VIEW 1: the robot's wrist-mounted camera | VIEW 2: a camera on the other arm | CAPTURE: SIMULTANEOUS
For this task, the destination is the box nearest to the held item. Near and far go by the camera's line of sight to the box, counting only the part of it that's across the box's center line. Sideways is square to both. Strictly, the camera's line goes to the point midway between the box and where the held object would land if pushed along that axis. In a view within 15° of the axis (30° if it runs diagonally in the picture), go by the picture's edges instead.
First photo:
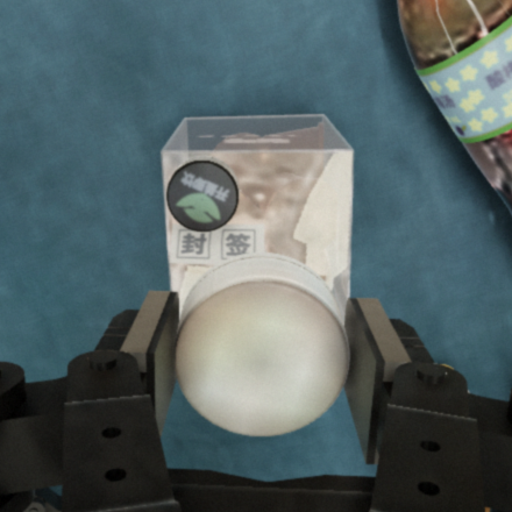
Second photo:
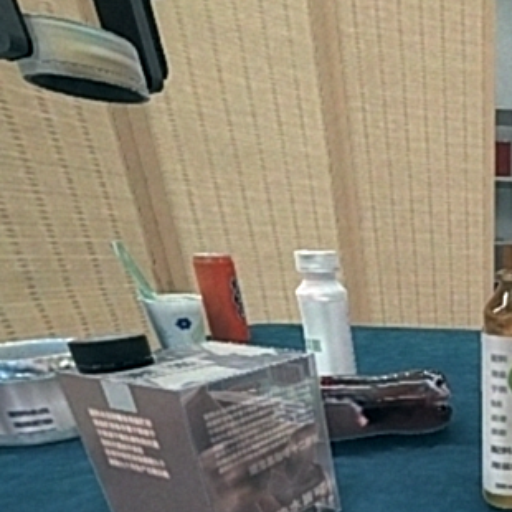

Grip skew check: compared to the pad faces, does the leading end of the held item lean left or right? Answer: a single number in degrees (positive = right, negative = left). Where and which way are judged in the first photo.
-0.8
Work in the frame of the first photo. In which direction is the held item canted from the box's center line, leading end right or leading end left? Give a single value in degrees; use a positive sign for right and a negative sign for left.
+0.2
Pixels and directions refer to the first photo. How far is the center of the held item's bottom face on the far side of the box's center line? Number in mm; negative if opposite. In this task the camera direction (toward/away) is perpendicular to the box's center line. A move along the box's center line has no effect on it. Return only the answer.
-16.7
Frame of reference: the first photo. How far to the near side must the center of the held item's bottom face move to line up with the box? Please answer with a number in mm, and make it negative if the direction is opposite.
-16.7
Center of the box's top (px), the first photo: [259, 243]
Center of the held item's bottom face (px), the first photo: [260, 328]
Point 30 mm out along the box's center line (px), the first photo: [260, 267]
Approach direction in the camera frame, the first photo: [0.01, -0.35, 0.94]
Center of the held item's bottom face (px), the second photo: [90, 90]
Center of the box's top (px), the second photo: [197, 360]
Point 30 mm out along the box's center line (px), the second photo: [181, 303]
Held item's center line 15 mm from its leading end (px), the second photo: [77, 46]
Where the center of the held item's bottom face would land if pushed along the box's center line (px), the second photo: [170, 358]
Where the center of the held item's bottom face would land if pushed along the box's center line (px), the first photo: [253, 206]
